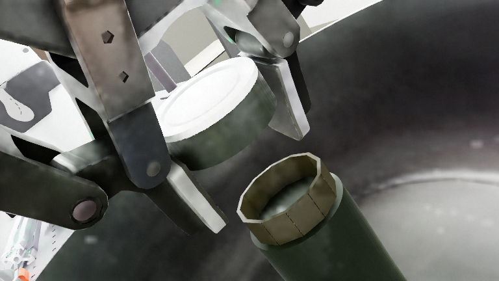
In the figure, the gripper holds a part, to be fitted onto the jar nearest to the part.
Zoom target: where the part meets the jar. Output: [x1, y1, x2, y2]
[130, 30, 380, 280]
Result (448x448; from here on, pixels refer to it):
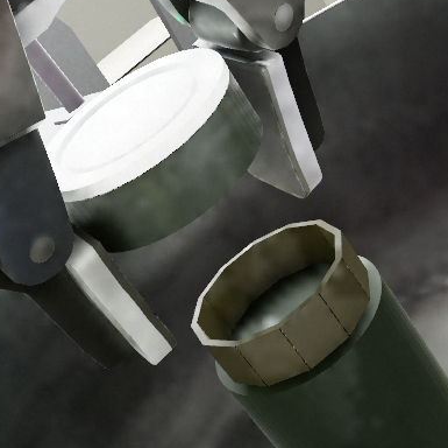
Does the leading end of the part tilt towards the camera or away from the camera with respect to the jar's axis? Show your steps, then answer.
Leading end at [170, 175]
10 mm back along its center line: [140, 135]
If it were straight, that would be at [138, 134]
The difference has a component of 1.6 px towards the camera
At about 1.13 px/mm, that's 1.6 / 1.13 = 1.4 mm
Its upper end leans asin(1.4 / 10) = 8° that way, so its leading end points away from the camera
Final answer: away
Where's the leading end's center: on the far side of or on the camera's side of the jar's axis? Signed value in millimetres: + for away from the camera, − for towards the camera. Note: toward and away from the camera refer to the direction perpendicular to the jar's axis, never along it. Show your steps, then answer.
Leading end at [170, 175], jar at [264, 278]
Gap along the axis ≈ 28.8 mm
Pushed straight on, it lands at [254, 283]
Its miss has a component of 2.7 px away from the camera
Scale that way ≈ 2.32 px/mm
Offset = 2.7 / 2.32 = 1.2 mm
Final answer: 1.2
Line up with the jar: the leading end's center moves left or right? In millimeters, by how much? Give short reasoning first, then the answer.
Leading end at [170, 175], jar at [264, 278]
Gap along the axis ≈ 28.8 mm
Pushed straight on, it lands at [254, 283]
Its miss has a component of 10.8 px left
Scale that way ≈ 4.92 px/mm
Offset = 10.8 / 4.92 = 2.2 mm
Final answer: 2.2 mm right
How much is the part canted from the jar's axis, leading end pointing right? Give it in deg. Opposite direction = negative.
-1
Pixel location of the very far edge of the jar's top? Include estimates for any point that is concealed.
[240, 249]
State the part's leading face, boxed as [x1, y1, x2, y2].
[85, 109, 262, 252]
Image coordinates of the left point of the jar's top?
[193, 334]
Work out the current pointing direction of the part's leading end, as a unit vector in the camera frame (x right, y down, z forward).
[0.52, 0.72, 0.47]
